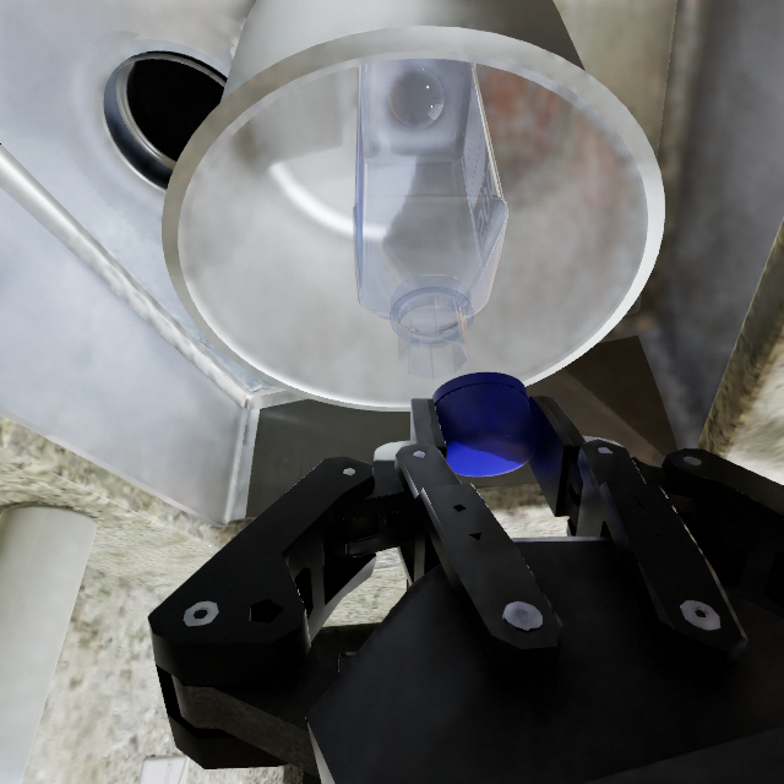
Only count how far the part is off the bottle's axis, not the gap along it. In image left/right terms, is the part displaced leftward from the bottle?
No
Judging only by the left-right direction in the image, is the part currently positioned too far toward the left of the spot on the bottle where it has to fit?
No
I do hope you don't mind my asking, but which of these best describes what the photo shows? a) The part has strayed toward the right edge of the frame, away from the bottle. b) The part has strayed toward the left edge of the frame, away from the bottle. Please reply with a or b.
a
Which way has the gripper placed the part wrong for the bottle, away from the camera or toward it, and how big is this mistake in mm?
Toward the camera, 2.5 mm.
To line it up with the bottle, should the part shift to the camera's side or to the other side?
the other side
